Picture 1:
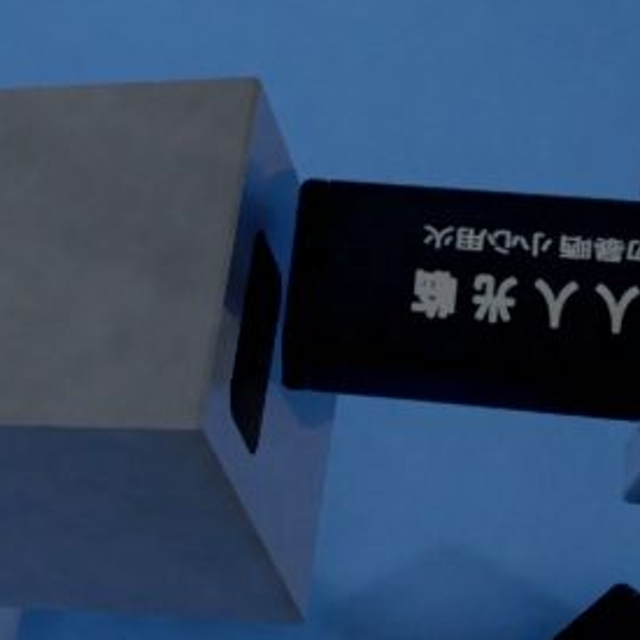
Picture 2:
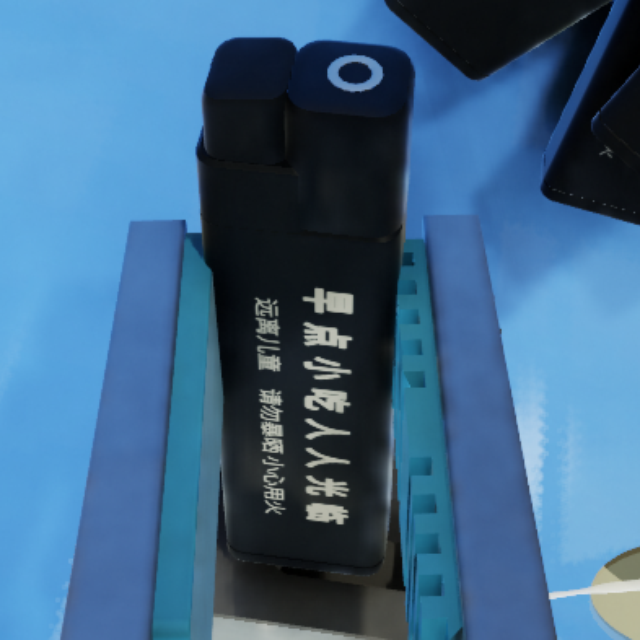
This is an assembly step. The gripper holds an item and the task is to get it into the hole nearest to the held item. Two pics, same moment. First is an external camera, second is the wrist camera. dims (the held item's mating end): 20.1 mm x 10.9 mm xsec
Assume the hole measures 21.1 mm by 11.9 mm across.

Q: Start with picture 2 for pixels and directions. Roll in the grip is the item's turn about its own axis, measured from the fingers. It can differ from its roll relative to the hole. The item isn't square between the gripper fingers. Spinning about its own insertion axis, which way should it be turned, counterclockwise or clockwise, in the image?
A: counterclockwise

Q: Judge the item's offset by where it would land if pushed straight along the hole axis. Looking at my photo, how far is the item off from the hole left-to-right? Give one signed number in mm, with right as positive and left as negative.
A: -6.2 mm

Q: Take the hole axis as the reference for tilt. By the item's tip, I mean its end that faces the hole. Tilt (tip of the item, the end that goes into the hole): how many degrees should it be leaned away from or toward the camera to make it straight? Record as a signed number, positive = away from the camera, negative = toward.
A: 12°

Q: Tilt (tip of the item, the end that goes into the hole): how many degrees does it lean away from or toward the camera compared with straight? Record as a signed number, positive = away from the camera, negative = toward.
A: -12°
